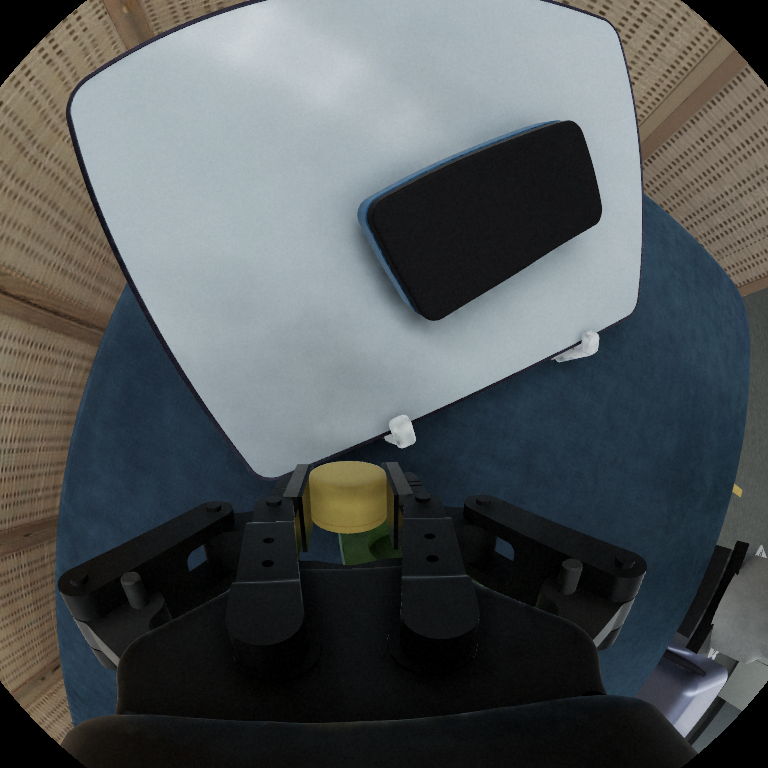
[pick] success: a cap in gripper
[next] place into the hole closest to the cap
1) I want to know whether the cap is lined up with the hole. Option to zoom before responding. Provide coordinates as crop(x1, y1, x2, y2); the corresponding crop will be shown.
crop(230, 360, 520, 650)
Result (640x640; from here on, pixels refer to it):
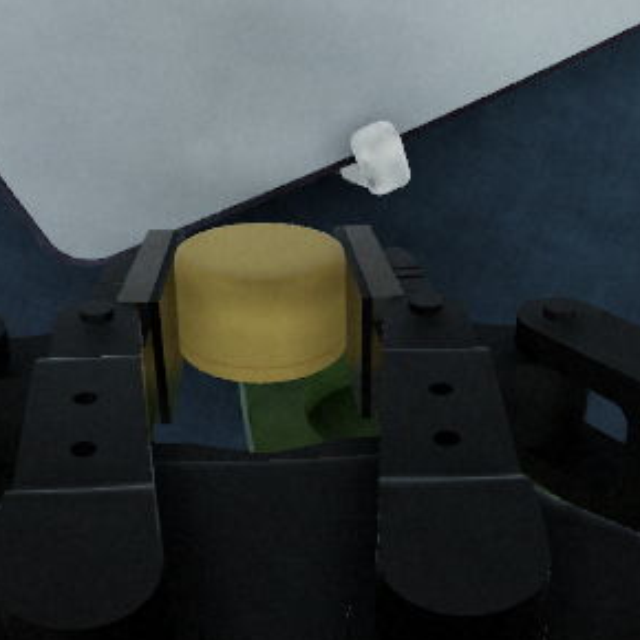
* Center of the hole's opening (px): (381,399)
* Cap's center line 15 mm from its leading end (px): (260,267)
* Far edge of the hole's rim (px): (377,347)
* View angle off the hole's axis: 43.9 degrees
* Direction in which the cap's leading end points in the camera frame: [0.00, 0.99, 0.10]
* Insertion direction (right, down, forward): [-0.02, 0.94, 0.33]
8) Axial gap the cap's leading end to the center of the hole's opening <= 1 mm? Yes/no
No
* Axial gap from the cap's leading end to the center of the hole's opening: 25.0 mm
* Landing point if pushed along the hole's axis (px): (268,429)
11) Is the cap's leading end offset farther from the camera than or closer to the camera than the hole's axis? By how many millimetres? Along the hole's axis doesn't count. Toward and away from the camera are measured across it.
Closer, 9.3 mm
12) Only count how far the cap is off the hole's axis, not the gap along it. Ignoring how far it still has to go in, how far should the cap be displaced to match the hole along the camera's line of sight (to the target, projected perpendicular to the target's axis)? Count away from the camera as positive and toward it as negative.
+9.3 mm
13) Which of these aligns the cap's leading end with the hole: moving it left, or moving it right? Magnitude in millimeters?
Right, 23.5 mm
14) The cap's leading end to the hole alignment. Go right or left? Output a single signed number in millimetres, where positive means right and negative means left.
23.5
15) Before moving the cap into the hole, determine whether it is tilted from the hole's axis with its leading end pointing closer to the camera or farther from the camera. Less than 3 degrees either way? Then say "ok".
Closer
